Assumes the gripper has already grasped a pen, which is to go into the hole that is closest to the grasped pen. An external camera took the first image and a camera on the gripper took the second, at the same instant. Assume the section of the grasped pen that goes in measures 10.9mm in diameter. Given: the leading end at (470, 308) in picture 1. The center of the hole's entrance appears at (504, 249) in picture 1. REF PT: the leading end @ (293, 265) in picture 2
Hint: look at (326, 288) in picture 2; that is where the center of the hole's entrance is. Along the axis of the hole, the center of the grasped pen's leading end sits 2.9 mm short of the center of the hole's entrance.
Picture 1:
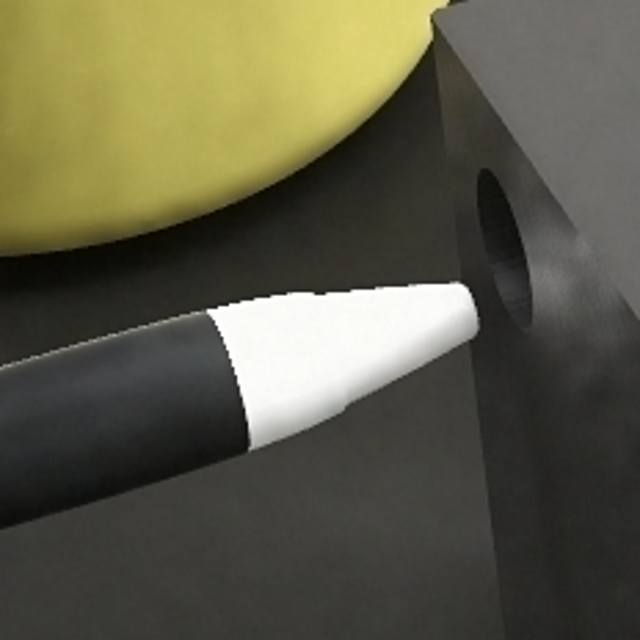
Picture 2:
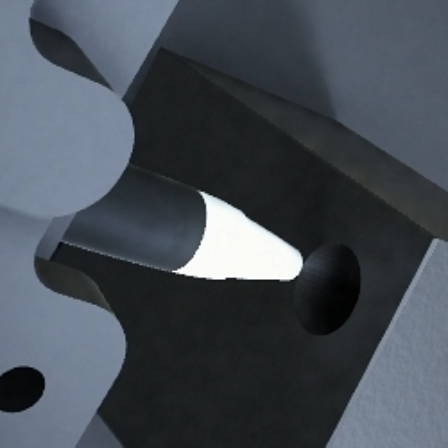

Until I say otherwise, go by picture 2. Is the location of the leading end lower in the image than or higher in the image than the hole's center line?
higher
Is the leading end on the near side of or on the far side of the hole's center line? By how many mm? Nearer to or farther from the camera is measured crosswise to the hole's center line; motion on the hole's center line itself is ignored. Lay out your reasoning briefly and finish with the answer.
Picture 2: leading end at (293, 265), hole at (326, 288)
Picture 1: leading end at (470, 308), hole at (504, 249)
Let g be the gap along the axis, d the offset away from picture 2's camera, and s the offset downward in picture 2
s ≈ -1.5 mm
In picture 2 it looks 4.9 mm out along the axis: 0.74 g + 0.67 d = 4.9
In picture 1 it looks 3.4 mm across the axis (down is positive): 0.95 d + 0.32 s = 3.4
Solving: g = 2.9 mm, d = 4.1 mm
=> far side, 4.1 mm
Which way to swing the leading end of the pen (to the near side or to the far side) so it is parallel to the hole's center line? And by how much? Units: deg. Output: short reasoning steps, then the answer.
If it were straight, the pen would be seen about 50° from end-on
It's seen about 51° from end-on
Its back end leans 51 - 50 = 1° to the far side, so its leading end points to the near side
=> far side, 1°
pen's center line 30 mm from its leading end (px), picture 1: (67, 428)
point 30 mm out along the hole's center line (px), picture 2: (139, 228)
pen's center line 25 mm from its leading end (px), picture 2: (135, 214)
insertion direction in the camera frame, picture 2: [0.75, 0.32, 0.58]
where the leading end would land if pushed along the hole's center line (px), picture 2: (309, 270)
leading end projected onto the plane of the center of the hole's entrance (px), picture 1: (508, 298)
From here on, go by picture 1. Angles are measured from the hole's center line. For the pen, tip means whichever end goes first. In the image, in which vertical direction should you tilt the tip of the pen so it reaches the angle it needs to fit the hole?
Down
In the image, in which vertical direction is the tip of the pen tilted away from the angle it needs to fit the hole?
Up
